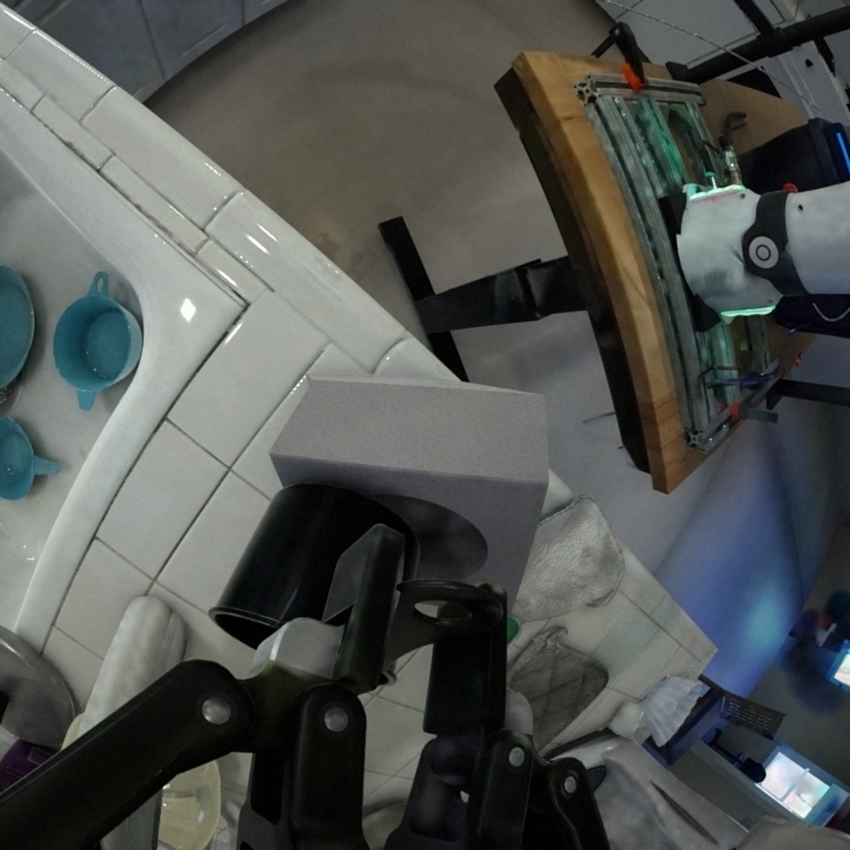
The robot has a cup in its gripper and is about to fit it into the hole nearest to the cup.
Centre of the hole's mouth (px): (407, 545)
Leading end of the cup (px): (344, 529)
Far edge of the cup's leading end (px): (340, 560)
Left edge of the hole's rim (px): (330, 521)
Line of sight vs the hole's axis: 59.3 degrees
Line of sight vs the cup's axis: 61.9 degrees
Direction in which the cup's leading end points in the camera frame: [0.20, -0.67, 0.71]
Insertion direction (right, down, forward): [0.18, -0.65, 0.74]
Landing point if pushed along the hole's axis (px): (347, 523)
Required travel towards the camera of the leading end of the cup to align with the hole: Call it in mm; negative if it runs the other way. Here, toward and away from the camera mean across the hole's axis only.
-3
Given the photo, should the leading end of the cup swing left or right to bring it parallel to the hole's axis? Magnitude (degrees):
Left, 0.7 degrees
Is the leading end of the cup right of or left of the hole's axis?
Left
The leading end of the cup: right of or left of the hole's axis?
Left
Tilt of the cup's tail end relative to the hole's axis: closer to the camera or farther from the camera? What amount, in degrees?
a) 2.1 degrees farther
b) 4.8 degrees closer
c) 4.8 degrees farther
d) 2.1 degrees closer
a
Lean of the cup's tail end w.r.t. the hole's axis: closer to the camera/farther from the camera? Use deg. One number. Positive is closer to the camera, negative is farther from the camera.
-2.1
